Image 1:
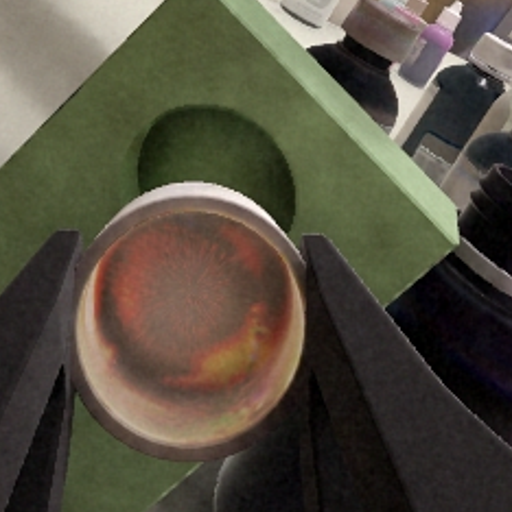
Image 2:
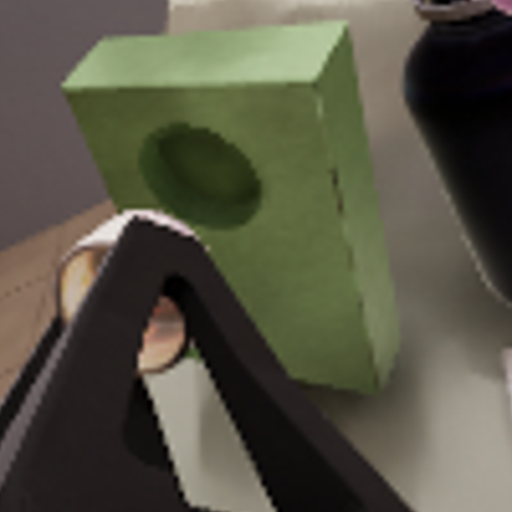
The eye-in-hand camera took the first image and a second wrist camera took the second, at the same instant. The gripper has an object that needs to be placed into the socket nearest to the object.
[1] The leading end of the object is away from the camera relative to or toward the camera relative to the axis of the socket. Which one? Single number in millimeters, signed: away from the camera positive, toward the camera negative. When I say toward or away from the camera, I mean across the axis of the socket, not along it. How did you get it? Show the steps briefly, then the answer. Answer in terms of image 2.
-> Image 2: leading end at (155, 271), socket at (198, 179)
Image 1: leading end at (191, 287), socket at (205, 194)
Let g be the gap along the axis, d the offset away from image 2's camera, and s the offset to the right in image 2
s ≈ 2.7 mm
In image 2 it looks 20.1 mm out along the axis: 0.75 g + 0.67 d - 0.01 s = 20.1
In image 1 it looks 6.7 mm across the axis (right is positive): -0.71 d + 0.7 s = 6.7
Solving: g = 32.9 mm, d = -6.8 mm
=> -6.8
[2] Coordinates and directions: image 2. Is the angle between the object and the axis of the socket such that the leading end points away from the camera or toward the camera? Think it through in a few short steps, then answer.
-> Leading end at (155, 271)
10 mm back along its center line: (133, 296)
If it were straight, that would be at (133, 307)
The difference has a component of 7.5 px toward the camera
At about 2.71 px/mm, that's 7.5 / 2.71 = 2.8 mm
Its back end leans asin(2.8 / 10) = 16° that way, so its leading end points away from the camera
=> away
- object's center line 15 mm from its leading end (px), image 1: (191, 324)
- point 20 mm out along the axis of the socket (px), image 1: (170, 233)
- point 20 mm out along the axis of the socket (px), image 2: (161, 237)
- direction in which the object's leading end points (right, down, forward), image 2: [0.44, -0.49, 0.75]
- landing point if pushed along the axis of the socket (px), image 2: (219, 169)
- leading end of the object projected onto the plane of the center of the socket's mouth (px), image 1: (244, 209)
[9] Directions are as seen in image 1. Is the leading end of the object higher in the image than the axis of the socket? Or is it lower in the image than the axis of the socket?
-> lower
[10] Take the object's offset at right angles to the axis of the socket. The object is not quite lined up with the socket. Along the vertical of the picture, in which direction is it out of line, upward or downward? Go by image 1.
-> Downward
